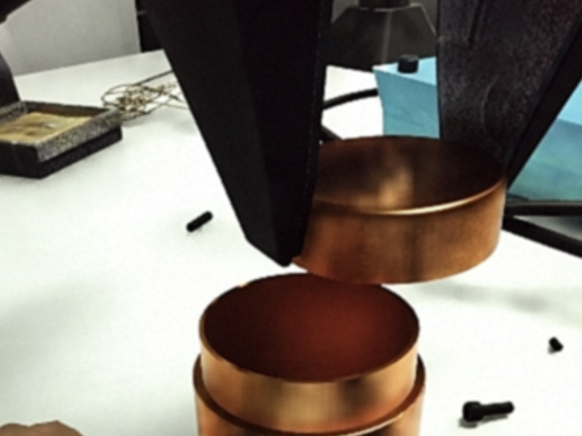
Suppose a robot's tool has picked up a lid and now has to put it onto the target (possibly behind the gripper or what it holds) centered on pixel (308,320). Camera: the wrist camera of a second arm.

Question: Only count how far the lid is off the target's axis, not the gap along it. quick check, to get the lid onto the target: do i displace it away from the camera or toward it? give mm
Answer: toward the camera, 16.1 mm

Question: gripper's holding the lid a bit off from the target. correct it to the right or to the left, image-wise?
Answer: to the left
